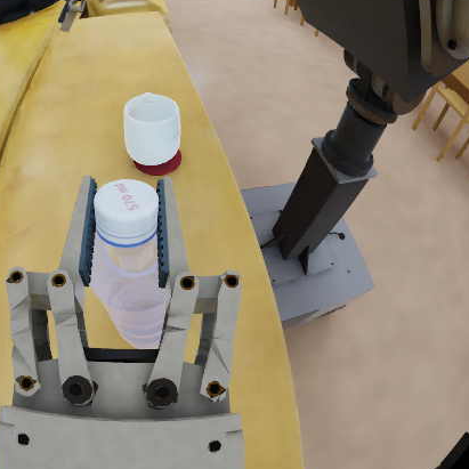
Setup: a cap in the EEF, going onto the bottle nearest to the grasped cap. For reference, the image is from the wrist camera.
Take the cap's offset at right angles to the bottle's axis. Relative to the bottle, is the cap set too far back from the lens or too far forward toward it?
Too far back from the lens, 3.6 mm.
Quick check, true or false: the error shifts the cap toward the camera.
False
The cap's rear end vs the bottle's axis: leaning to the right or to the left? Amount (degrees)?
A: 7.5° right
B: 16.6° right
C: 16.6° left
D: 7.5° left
A
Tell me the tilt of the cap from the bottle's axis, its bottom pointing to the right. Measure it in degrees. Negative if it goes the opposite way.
-7.5
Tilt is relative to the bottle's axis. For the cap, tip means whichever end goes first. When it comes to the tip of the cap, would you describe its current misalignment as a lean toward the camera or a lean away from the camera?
Toward
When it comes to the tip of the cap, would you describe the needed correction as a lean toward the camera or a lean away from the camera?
Away
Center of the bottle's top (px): [128, 237]
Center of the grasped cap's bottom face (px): [126, 226]
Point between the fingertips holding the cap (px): [127, 190]
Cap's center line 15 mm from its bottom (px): [126, 205]
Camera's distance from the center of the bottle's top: 16.2 cm
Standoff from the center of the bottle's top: 5.9 mm
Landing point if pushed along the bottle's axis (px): [127, 231]
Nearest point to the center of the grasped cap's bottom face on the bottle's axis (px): [127, 231]
